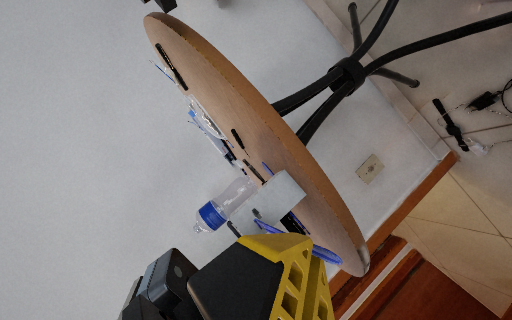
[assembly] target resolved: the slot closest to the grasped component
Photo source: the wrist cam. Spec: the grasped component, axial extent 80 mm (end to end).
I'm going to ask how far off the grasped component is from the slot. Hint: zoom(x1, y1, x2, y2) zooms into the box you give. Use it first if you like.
zoom(210, 170, 310, 270)
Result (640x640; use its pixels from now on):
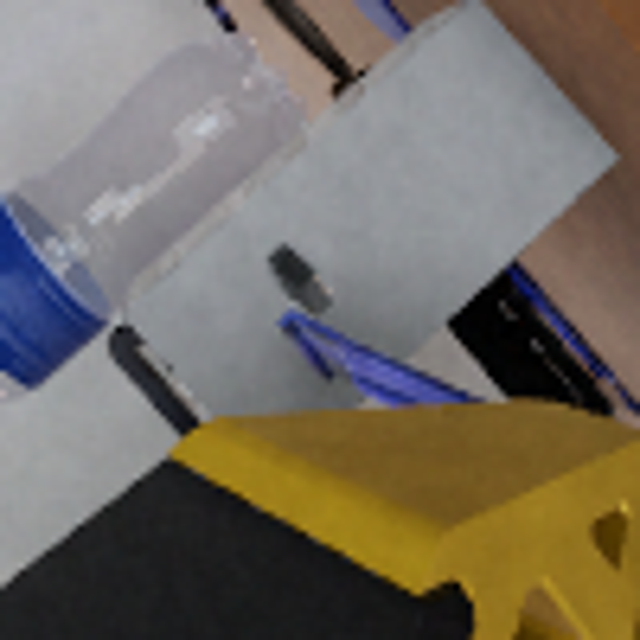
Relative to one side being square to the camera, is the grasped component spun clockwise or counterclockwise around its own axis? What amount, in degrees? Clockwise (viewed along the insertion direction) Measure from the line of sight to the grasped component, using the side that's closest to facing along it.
clockwise, 22°
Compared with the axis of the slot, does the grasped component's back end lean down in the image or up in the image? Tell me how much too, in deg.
down, 6°
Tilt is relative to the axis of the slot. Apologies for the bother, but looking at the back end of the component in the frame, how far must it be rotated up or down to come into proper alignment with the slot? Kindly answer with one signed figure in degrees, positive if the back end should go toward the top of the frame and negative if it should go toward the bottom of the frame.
+6°
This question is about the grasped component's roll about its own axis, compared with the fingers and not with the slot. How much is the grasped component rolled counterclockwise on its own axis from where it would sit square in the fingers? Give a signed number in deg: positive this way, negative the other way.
0
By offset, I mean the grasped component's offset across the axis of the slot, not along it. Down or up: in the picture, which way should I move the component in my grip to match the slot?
up
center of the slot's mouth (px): [299, 281]
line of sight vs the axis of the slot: 8°
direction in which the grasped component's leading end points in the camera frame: [-0.52, 0.03, 0.85]
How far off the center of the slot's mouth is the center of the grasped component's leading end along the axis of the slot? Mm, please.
Unclear when looking along the axis: probably 30 to 52 mm. A side view would help.
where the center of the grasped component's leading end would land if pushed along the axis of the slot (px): [287, 306]
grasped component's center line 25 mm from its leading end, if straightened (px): [323, 381]
